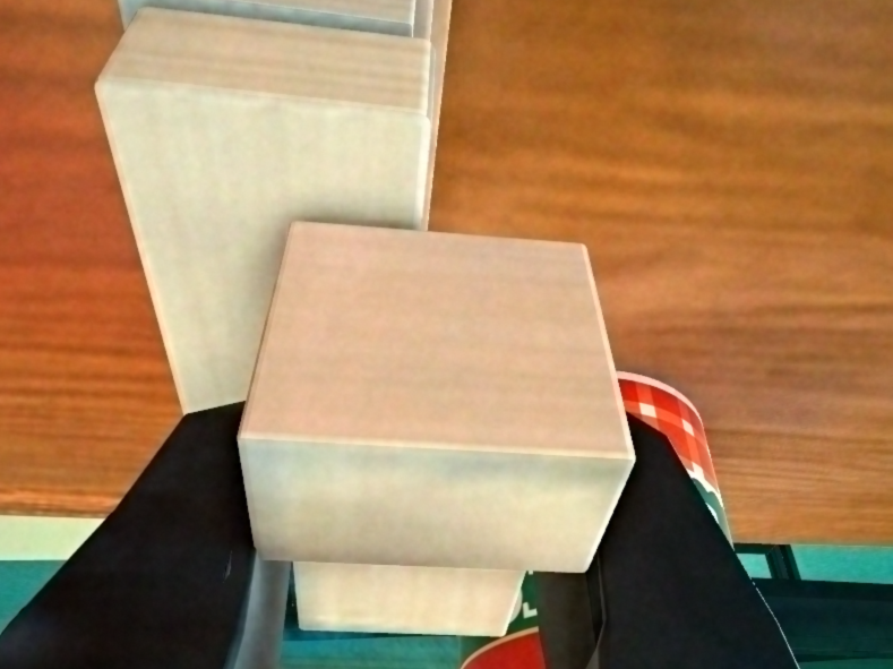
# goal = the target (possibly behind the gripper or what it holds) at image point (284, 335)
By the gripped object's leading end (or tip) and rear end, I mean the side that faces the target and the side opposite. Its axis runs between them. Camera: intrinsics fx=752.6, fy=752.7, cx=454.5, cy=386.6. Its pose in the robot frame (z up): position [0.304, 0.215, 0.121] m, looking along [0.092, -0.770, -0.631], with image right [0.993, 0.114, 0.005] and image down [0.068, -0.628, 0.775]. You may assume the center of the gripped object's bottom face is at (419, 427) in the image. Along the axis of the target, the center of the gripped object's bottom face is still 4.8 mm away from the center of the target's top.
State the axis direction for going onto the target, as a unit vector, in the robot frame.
[0.00, 0.00, -1.00]
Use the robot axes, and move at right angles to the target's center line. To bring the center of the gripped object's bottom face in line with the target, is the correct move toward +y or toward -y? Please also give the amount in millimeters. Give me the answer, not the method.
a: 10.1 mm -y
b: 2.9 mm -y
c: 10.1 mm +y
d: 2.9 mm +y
c
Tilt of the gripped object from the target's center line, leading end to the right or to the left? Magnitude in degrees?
0.3° right
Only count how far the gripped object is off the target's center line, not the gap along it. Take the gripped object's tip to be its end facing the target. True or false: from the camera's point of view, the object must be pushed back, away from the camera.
False
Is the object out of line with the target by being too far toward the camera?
No
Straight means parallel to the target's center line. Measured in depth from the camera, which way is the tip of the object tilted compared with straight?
Away from the camera
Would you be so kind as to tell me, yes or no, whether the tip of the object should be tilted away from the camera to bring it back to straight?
No
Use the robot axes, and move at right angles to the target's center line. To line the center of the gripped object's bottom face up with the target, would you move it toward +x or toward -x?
-x
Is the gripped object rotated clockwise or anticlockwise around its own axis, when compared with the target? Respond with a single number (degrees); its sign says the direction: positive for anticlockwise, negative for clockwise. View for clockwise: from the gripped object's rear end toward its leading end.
0.5
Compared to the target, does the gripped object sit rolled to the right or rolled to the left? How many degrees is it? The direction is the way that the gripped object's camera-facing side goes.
0.5° left
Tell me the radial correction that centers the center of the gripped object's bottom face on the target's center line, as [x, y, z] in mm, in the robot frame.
[-16.9, 10.1, 0.0]
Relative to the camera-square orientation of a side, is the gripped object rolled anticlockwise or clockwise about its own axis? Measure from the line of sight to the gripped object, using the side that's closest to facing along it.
Clockwise
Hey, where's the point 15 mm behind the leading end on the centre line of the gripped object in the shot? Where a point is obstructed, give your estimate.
(417, 527)
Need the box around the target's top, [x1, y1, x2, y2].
[82, 77, 437, 481]
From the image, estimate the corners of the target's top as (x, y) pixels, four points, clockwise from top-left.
(82, 77), (437, 113), (398, 481), (193, 469)
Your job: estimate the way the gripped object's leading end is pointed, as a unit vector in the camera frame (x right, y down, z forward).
[-0.02, -0.72, 0.70]
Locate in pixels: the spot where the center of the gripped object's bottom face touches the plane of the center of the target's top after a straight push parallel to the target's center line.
(420, 397)
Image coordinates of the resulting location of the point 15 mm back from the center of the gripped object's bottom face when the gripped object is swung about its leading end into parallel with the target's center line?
(416, 533)
